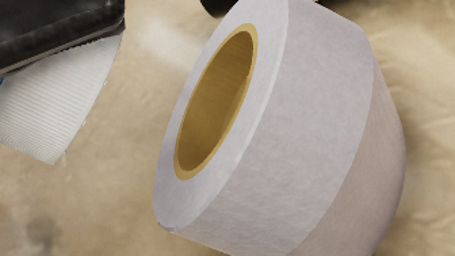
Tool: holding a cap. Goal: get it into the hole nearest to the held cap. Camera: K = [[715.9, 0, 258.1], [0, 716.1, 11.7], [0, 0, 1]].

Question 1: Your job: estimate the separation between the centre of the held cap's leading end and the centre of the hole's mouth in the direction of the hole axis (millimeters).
24.6 mm
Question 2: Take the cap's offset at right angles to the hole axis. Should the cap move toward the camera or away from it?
away
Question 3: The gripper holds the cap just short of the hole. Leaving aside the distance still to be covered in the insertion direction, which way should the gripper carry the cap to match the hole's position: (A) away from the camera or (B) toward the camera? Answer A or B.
A
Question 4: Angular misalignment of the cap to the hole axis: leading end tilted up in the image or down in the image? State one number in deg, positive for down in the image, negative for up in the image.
1.9
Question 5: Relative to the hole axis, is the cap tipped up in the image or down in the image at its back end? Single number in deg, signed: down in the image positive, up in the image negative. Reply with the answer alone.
-1.9
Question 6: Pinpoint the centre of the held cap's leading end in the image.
[87, 91]
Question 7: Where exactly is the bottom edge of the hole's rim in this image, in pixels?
[182, 170]
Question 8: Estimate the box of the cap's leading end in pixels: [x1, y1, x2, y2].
[49, 21, 126, 165]
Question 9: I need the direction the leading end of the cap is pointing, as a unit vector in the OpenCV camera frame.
[0.84, 0.46, 0.30]
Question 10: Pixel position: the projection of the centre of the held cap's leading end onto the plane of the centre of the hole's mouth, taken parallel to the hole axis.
[200, 139]
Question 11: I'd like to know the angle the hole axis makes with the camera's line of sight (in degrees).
72.8 degrees
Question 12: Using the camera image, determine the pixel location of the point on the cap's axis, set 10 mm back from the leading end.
[39, 68]
